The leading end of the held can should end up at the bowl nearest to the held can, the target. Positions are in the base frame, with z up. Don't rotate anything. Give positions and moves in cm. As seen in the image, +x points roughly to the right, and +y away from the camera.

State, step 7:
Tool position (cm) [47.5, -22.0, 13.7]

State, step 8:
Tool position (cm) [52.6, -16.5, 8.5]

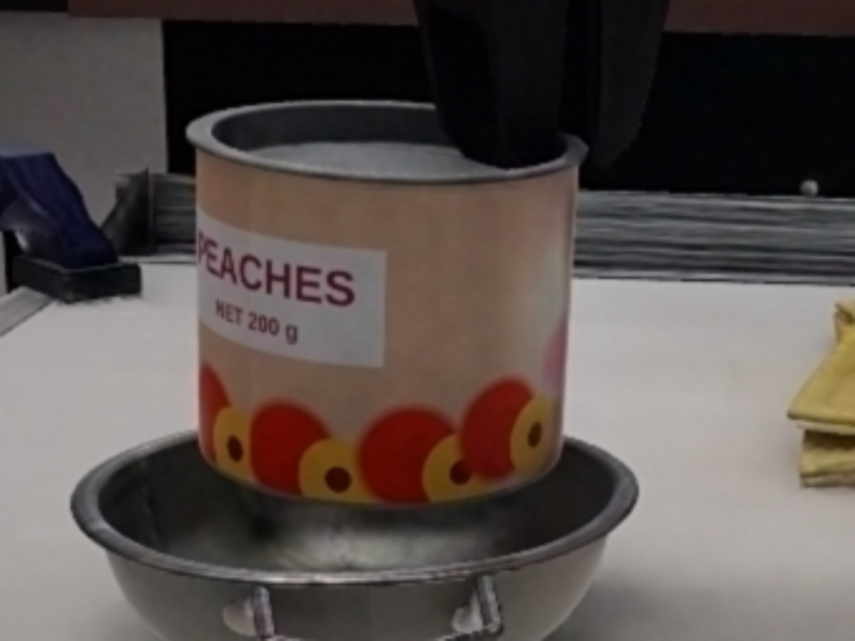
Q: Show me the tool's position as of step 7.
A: [47.5, -22.0, 13.7]

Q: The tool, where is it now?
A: [52.6, -16.5, 8.5]

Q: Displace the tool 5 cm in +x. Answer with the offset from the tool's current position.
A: [5.0, 0.0, 0.0]
